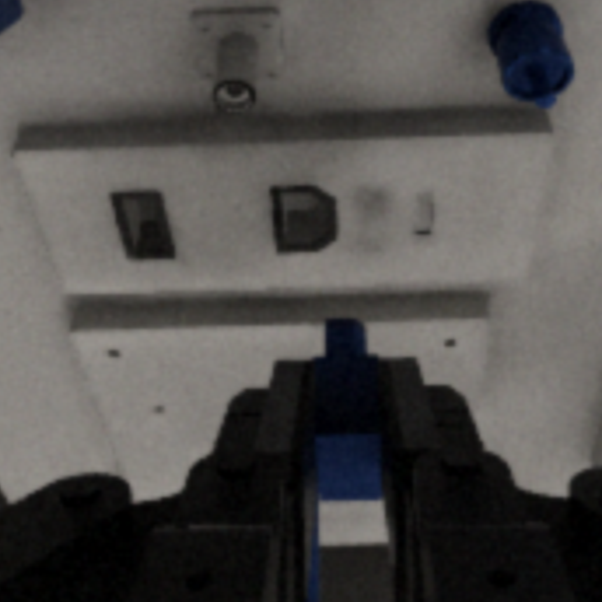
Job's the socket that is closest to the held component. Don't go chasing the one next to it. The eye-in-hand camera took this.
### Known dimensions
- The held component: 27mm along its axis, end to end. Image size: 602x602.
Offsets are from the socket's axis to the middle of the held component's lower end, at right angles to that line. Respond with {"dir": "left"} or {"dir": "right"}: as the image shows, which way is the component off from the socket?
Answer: {"dir": "right"}
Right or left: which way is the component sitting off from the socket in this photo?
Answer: right
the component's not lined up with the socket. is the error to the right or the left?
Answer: to the right
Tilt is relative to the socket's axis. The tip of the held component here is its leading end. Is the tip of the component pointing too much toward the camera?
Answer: No
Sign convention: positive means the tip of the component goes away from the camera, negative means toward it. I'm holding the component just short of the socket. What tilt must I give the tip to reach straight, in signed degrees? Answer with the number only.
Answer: -4
